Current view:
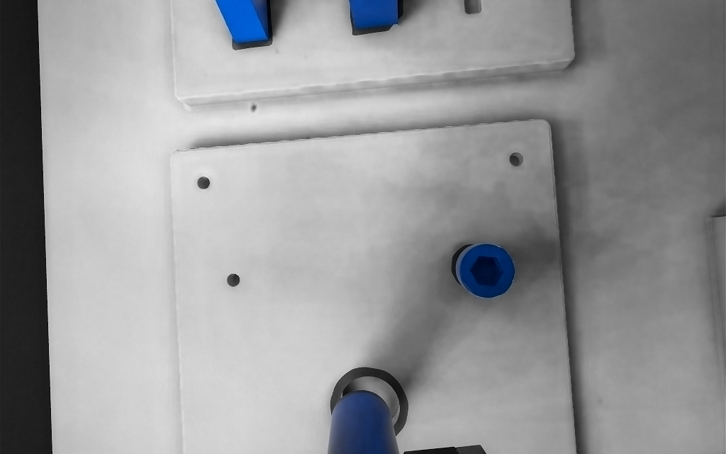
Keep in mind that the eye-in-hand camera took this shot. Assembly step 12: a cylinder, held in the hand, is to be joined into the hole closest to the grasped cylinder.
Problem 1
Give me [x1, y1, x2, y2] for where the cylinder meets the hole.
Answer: [310, 314, 450, 454]
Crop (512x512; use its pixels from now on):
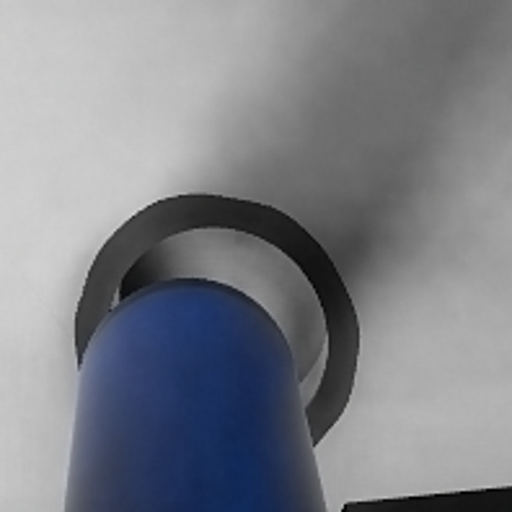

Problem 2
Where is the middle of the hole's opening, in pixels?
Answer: x=216, y=340

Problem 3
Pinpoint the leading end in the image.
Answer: x=187, y=386

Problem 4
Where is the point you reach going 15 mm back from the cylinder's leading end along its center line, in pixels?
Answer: x=192, y=485

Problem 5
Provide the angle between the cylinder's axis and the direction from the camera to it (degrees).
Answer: 22°

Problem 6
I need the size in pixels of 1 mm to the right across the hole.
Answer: 13.1

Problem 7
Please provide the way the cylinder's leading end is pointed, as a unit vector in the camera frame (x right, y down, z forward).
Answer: [-0.03, 0.03, 1.00]

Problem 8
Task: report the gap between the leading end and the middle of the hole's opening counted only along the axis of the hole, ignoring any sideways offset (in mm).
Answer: 7 mm

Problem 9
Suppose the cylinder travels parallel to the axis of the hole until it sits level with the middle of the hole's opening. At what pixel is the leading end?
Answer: x=197, y=346

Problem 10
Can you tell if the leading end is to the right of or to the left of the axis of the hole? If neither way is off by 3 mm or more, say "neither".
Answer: neither

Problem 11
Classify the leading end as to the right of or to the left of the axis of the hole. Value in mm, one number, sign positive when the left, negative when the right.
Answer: +1

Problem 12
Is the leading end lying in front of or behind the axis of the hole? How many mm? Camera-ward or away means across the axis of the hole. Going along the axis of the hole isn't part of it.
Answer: behind, 1 mm

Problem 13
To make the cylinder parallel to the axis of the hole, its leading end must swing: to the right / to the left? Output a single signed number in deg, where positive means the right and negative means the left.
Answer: +7

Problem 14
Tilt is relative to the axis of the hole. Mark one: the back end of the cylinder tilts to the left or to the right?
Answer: right

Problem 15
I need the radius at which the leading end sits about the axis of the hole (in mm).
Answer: 2 mm
